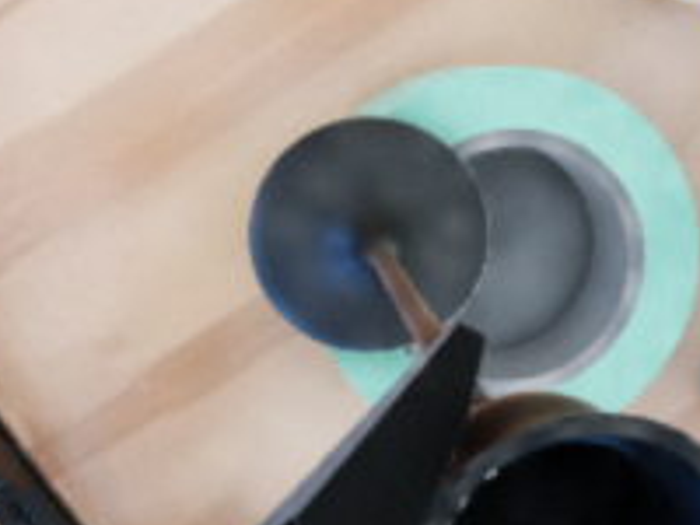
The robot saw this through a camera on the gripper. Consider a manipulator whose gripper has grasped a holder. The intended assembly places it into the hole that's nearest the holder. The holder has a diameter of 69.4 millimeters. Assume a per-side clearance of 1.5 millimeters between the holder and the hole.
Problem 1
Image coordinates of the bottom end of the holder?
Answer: (369, 234)

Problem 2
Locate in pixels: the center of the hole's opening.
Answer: (513, 265)

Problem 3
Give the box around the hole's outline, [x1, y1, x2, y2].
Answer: [393, 146, 627, 380]

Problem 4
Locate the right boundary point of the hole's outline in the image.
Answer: (628, 259)

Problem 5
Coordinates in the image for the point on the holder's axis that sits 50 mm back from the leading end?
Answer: (386, 263)

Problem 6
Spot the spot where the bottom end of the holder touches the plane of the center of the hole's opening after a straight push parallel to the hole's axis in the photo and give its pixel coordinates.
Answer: (368, 233)

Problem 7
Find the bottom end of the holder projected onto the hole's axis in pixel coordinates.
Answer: (516, 267)

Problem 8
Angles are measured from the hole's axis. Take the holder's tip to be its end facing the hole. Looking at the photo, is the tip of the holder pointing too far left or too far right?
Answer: It's pointing too far right.

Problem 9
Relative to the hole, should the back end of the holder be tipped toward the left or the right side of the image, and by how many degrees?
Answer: Toward the right side, 1.6 degrees

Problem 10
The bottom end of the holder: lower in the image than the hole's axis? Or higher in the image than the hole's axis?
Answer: Higher

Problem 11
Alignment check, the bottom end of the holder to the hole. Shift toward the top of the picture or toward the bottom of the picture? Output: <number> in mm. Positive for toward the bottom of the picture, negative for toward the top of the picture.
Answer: 11.0
